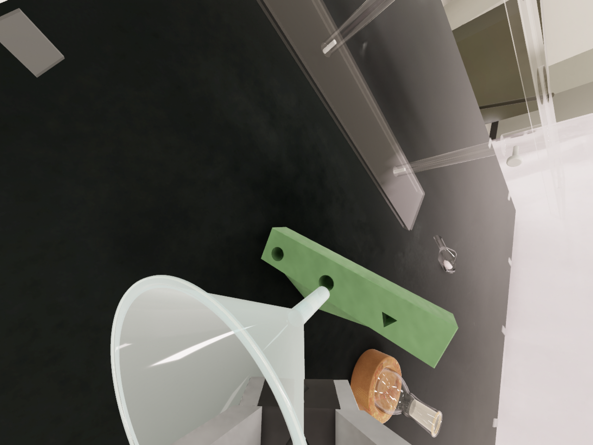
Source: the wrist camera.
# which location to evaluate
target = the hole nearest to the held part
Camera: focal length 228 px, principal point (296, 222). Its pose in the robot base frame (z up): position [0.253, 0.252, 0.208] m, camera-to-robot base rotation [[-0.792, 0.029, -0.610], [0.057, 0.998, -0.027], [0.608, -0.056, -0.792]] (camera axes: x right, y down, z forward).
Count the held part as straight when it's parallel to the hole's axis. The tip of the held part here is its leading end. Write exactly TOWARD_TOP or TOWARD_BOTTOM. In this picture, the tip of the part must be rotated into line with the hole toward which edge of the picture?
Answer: TOWARD_BOTTOM

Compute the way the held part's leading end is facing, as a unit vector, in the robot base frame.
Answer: [-0.92, -0.09, -0.38]

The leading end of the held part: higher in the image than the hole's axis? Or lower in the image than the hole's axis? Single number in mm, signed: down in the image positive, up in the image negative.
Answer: 3.5

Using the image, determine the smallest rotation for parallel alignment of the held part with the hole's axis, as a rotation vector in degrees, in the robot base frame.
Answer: [2, -2, -5]

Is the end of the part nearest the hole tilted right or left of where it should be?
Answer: right

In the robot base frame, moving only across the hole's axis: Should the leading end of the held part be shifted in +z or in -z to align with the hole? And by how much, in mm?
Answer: -z, 2.5 mm

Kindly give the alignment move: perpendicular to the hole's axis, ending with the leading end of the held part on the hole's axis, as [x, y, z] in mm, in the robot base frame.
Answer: [1.1, -3.7, -2.5]

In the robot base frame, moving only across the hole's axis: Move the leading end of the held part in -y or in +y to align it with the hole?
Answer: -y
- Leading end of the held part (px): (323, 293)
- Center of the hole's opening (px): (326, 283)
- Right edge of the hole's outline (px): (333, 284)
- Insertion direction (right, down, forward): [0.47, 0.00, 0.88]
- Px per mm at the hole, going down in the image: 1.3
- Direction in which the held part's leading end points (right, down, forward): [0.50, -0.09, 0.86]
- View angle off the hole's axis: 25°
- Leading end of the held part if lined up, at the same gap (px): (319, 287)
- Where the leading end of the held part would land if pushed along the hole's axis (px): (329, 288)
